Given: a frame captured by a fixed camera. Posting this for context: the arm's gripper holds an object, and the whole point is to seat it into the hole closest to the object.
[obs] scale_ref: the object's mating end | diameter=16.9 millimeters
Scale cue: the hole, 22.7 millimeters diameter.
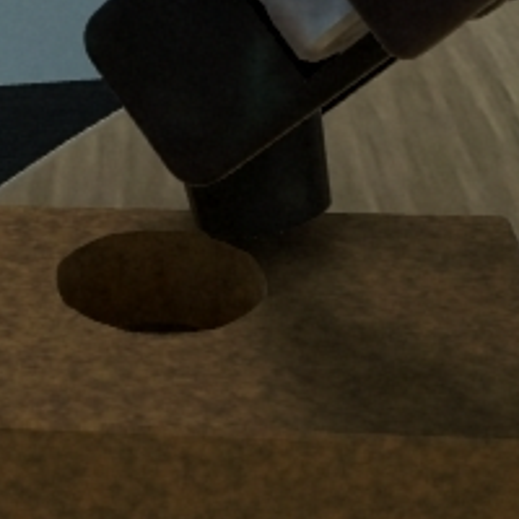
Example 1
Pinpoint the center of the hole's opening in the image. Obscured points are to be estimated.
[160, 278]
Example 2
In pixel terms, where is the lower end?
[263, 212]
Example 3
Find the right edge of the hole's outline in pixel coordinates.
[268, 283]
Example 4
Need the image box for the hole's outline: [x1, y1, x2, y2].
[55, 230, 267, 333]
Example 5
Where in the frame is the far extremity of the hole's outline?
[164, 229]
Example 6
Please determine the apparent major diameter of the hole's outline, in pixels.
212 px
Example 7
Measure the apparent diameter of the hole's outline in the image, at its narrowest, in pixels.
104 px
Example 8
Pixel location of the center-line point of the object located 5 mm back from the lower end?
[254, 170]
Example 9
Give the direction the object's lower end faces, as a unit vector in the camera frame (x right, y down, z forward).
[0.23, 0.94, 0.24]
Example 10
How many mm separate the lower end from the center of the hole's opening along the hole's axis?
3 mm
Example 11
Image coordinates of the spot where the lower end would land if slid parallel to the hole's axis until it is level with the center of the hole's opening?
[262, 236]
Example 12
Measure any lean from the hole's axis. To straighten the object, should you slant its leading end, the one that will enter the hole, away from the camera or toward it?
away
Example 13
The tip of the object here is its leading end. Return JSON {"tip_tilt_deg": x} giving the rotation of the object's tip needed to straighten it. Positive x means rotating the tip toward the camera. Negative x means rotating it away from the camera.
{"tip_tilt_deg": -7}
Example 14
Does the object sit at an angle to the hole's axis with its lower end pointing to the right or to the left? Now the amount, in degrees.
Right, 13 degrees
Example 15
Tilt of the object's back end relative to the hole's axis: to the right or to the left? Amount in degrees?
Left, 13 degrees
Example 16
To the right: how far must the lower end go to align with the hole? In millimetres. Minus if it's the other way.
-11
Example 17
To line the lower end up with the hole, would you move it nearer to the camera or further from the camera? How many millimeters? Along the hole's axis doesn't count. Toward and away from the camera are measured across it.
Nearer, 11 mm
